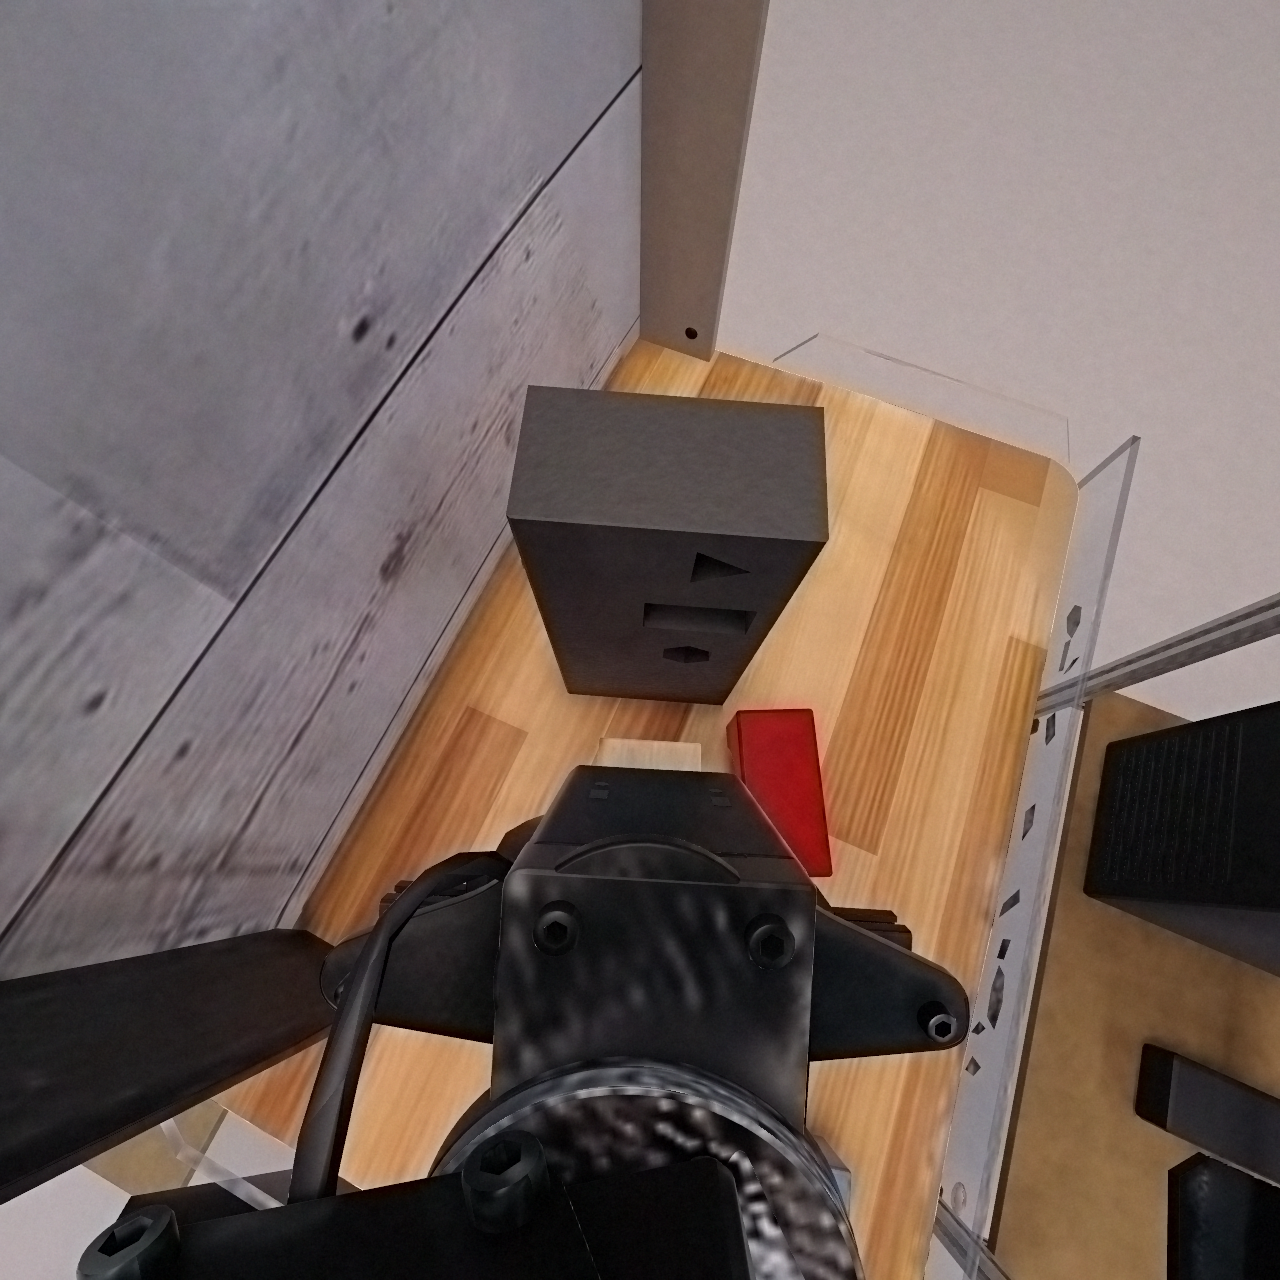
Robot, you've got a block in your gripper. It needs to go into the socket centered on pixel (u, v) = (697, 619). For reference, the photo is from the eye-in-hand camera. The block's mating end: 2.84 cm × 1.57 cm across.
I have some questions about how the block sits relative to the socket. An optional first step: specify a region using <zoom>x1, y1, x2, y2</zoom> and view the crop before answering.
<zoom>520, 460, 890, 830</zoom>
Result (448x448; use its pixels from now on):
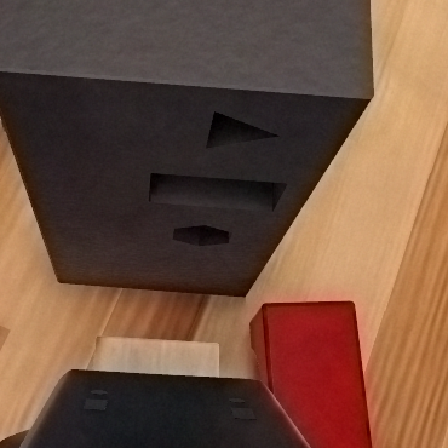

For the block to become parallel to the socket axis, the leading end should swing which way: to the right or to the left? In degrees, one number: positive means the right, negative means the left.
+1

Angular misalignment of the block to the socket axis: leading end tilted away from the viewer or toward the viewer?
Away

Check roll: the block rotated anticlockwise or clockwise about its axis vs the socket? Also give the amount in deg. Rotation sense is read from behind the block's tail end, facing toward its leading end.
Anticlockwise, 1°

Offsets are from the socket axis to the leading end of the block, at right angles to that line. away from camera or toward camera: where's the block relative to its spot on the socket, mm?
away from camera, 13 mm

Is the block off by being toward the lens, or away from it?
Away from the lens, 13 mm.

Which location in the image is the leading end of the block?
[156, 351]

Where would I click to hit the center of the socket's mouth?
[214, 193]

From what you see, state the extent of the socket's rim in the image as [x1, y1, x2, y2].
[148, 173, 288, 211]

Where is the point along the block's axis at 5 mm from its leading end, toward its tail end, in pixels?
[155, 370]

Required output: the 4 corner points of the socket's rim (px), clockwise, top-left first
[150, 173], [288, 183], [272, 211], [148, 202]

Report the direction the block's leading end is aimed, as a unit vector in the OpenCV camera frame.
[0.06, -0.80, 0.60]

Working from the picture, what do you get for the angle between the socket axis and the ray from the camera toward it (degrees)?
68°

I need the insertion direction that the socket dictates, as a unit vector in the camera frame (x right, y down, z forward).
[0.07, -0.94, 0.34]

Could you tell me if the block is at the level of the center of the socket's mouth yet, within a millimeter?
No

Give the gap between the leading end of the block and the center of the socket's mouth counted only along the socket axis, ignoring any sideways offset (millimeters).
36 mm

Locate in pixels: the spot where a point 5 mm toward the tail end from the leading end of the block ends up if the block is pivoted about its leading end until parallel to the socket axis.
[154, 372]

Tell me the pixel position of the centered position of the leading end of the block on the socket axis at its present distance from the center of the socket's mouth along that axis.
[208, 344]

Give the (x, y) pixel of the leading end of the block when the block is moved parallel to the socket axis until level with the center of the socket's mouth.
[165, 210]

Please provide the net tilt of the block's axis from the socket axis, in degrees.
17°
